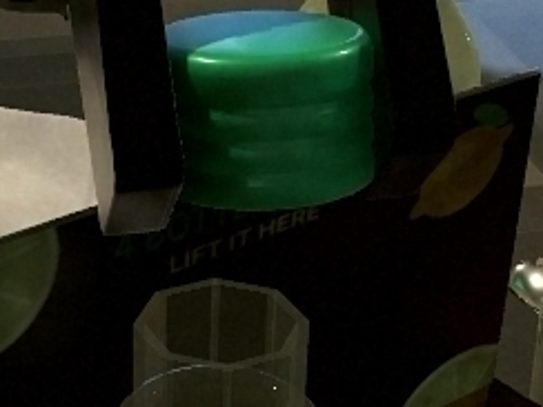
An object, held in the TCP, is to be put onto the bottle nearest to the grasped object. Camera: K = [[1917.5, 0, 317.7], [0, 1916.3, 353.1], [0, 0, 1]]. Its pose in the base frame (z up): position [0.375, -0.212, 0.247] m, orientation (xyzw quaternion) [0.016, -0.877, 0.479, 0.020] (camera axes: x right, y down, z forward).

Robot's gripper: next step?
Swing the object's upper end 4 degrees to the right and 11 degrees nearer to the camera, pivoting on its lower end. Shift the object 4.3 mm to the left and 3.8 mm nearer to the camera. Then push it straight on.

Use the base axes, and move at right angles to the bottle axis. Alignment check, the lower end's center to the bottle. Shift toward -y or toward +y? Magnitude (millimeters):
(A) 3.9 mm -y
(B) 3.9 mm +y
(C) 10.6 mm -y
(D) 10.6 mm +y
B

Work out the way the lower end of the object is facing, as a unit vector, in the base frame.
[-0.07, 0.18, -0.98]

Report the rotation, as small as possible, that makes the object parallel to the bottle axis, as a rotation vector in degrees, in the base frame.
[-10, -4, 0]
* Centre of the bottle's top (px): [221, 322]
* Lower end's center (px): [263, 178]
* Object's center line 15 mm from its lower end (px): [259, 48]
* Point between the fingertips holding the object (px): [275, 187]
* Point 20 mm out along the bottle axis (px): [225, 171]
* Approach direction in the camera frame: [-0.05, 0.84, 0.54]
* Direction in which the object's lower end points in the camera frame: [0.02, 0.93, 0.38]
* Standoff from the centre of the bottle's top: 17.3 mm
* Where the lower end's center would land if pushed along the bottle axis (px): [258, 307]
